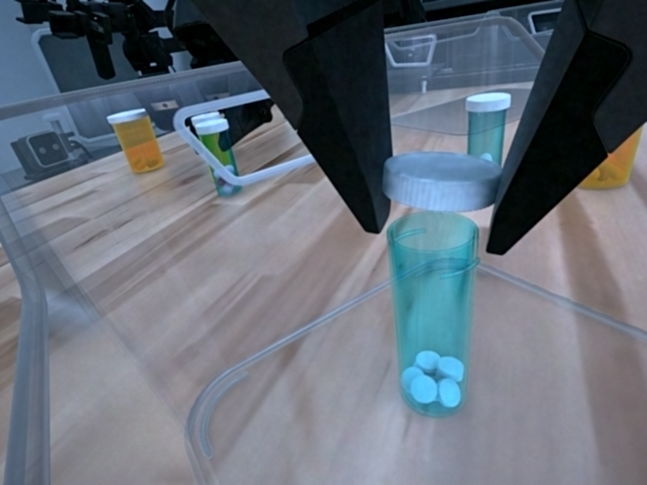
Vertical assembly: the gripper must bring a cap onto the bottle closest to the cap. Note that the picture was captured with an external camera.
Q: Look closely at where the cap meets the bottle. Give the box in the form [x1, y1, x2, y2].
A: [340, 110, 540, 310]
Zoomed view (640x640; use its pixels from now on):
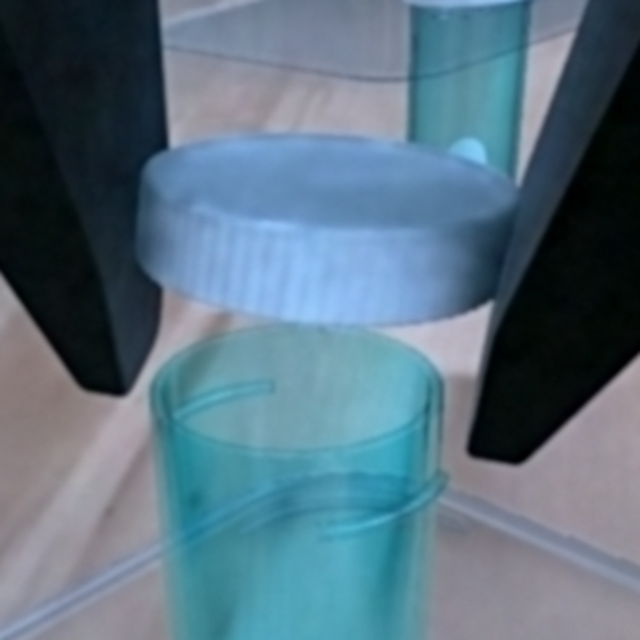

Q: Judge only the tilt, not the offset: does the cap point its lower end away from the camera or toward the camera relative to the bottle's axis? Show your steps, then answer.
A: If it were straight, the cap would be seen about 68° from end-on
It's seen about 71° from end-on
Its top leans 71 - 68 = 3° away from the camera, so its lower end points toward the camera
=> Toward

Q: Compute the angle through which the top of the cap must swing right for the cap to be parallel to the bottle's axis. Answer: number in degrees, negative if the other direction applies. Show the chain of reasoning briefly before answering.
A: Lower end at (314, 261)
10 mm back along its center line: (331, 127)
If it were straight, that would be at (314, 129)
The difference has a component of 18.0 px right
At about 14.9 px/mm, that's 18.0 / 14.9 = 1.2 mm
Its top leans asin(1.2 / 10) = 7° that way, so its lower end points left
=> -7

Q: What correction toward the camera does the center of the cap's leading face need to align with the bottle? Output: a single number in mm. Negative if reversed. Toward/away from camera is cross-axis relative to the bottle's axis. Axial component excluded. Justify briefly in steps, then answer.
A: Lower end at (314, 261), bottle at (291, 382)
Gap along the axis ≈ 11.2 mm
Pushed straight on, it lands at (314, 394)
Its miss has a component of 12.2 px toward the camera
Scale that way ≈ 5.92 px/mm
Offset = 12.2 / 5.92 = 2.1 mm
=> -2.1

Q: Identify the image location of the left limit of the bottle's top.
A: (148, 384)

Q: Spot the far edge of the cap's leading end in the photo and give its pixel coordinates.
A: (311, 210)

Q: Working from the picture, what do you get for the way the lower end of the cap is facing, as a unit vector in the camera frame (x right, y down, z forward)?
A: [0.01, 0.89, 0.46]

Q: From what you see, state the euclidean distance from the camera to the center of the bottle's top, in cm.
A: 10.1 cm

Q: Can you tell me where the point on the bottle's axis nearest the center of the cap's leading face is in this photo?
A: (290, 252)
